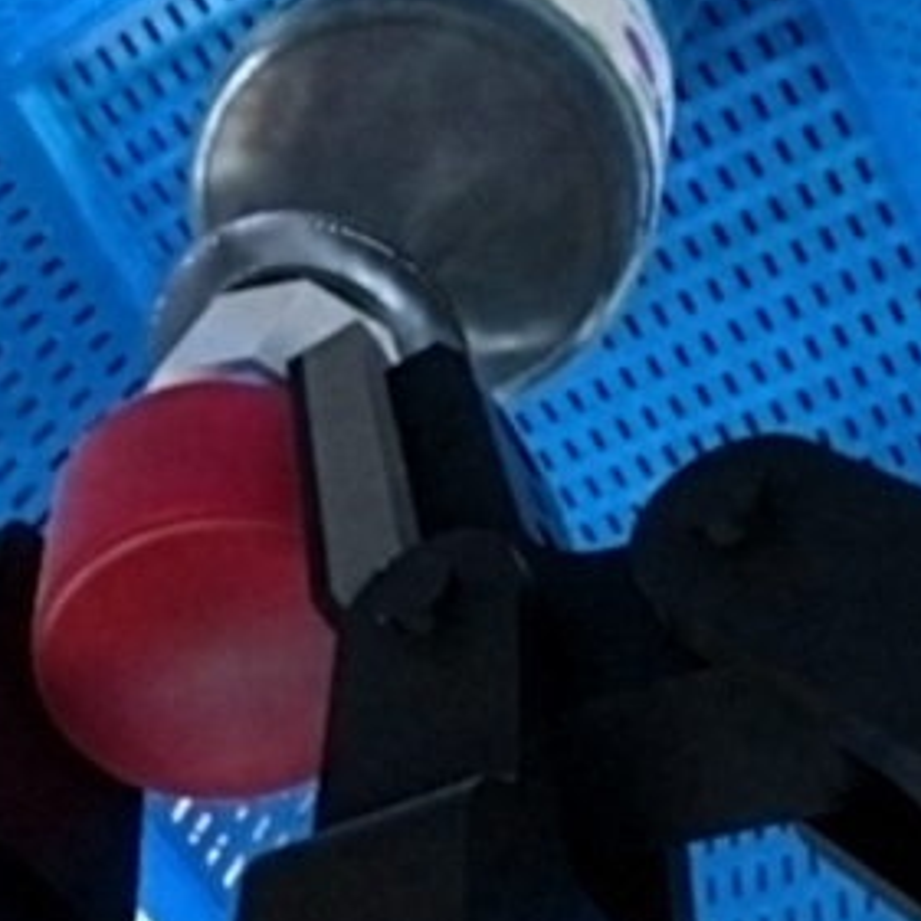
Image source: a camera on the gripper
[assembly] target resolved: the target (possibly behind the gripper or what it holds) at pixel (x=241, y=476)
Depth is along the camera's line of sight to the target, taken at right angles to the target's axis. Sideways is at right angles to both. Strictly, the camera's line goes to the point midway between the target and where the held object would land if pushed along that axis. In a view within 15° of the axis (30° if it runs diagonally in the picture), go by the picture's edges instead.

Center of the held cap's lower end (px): [218, 528]
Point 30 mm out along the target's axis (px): [119, 671]
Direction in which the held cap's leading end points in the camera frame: [-0.04, -0.45, 0.89]
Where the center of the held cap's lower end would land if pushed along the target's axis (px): [236, 498]
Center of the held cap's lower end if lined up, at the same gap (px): [223, 505]
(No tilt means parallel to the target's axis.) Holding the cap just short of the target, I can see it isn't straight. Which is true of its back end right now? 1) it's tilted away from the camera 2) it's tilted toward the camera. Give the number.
2
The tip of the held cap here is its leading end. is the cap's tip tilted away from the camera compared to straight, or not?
yes
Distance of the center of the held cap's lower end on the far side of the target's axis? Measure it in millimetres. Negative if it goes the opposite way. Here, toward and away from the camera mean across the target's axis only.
+2
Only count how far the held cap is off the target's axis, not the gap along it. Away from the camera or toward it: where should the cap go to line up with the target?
Toward it
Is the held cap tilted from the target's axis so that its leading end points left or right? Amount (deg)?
Left, 17°
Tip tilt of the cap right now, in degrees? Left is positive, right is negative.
+17°
